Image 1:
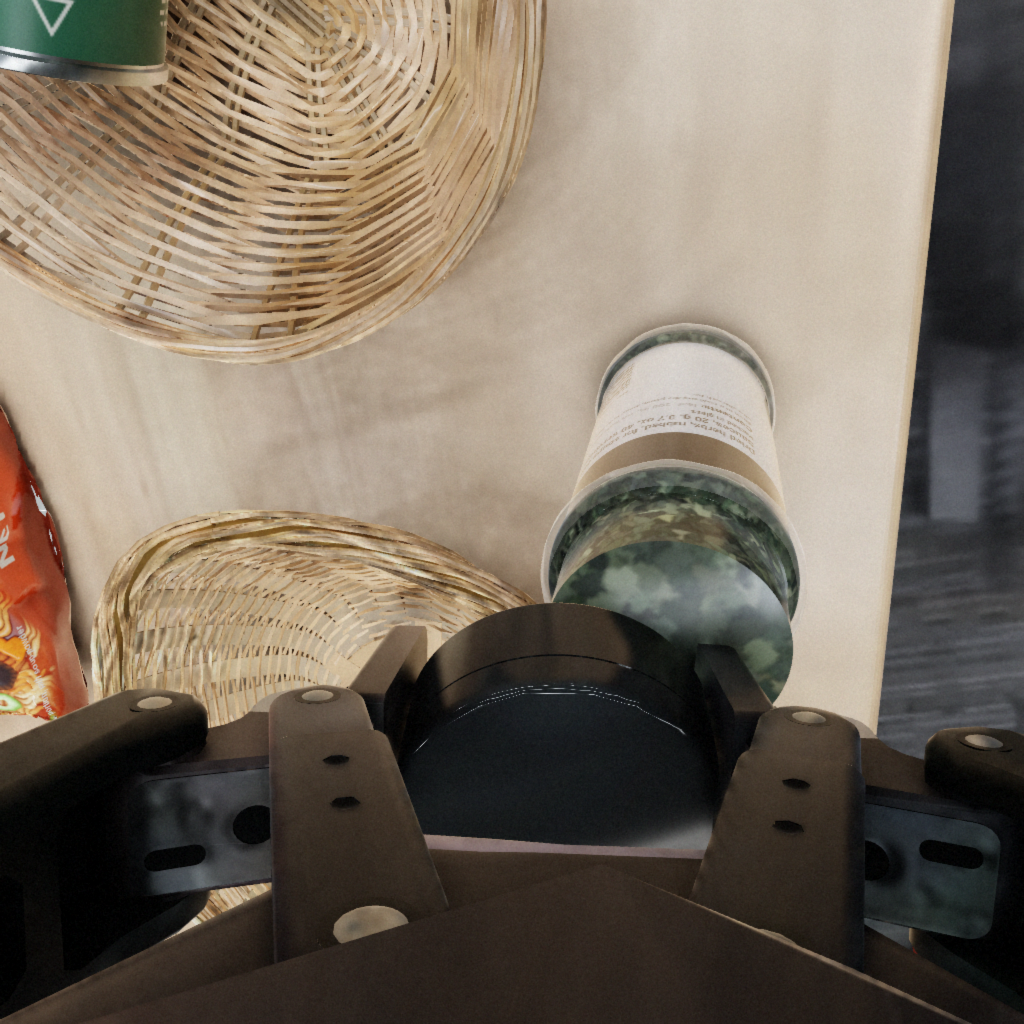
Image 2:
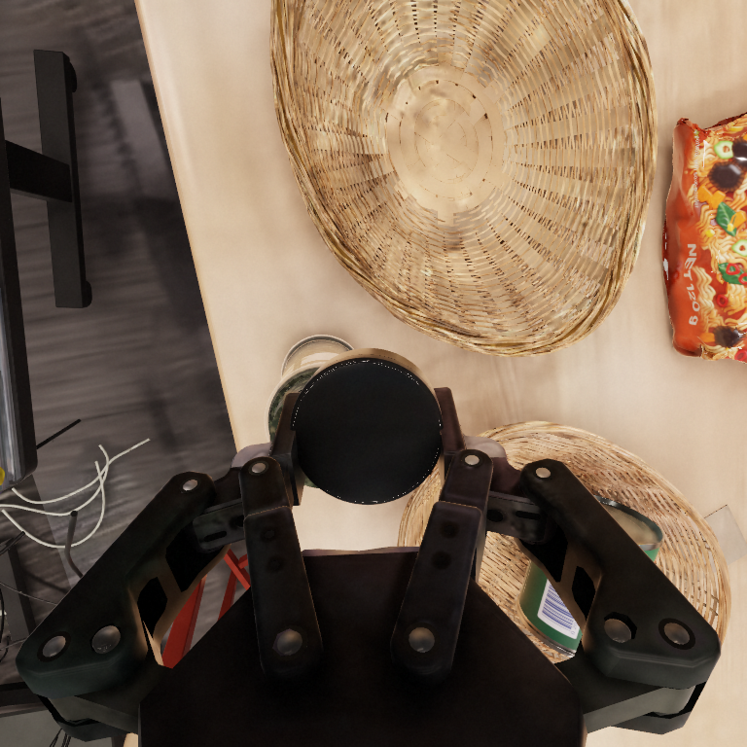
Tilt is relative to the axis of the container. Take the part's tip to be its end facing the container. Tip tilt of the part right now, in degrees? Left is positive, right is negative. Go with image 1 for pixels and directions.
+9°
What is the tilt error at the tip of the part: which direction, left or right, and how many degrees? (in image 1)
Left, 9°
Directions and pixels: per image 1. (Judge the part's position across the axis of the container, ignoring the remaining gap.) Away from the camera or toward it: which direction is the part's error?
Away from the camera.
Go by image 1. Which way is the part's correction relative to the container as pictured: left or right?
Right
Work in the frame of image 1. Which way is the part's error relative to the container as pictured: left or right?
Left
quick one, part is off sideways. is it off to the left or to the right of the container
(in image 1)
to the left
